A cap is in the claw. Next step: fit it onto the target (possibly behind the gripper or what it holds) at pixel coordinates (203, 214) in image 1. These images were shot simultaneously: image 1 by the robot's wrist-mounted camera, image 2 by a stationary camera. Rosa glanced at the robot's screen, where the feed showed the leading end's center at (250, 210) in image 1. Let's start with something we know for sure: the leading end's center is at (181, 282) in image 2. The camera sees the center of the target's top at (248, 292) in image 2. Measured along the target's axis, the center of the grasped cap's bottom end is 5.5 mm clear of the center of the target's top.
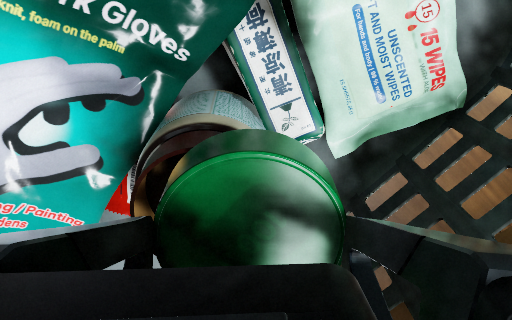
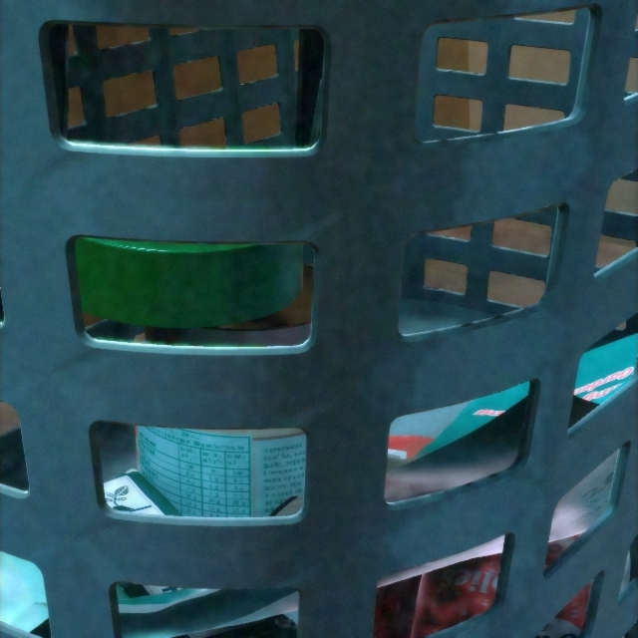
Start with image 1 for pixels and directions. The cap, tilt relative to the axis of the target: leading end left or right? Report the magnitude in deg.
2 degrees right
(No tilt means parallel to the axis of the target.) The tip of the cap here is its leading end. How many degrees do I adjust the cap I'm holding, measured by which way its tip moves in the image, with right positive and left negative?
-2°
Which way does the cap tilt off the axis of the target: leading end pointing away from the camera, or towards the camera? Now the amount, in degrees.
1 degree away
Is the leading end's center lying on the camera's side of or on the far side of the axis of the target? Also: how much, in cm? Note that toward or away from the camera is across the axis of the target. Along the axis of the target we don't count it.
0.62 cm to the camera's side
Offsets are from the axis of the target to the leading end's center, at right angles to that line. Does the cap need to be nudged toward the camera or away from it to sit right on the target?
Away from it
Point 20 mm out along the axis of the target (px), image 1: (198, 244)
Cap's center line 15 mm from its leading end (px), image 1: (250, 233)
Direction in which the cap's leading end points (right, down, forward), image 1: [-0.01, -0.40, 0.92]
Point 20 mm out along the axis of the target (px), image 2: (247, 225)
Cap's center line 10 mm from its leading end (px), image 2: (181, 248)
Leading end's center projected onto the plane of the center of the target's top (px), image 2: (182, 301)
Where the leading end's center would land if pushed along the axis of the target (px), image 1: (250, 203)
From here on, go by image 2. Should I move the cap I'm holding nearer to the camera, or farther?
I should move it farther.
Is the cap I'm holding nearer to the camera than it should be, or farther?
It's nearer than it should be.
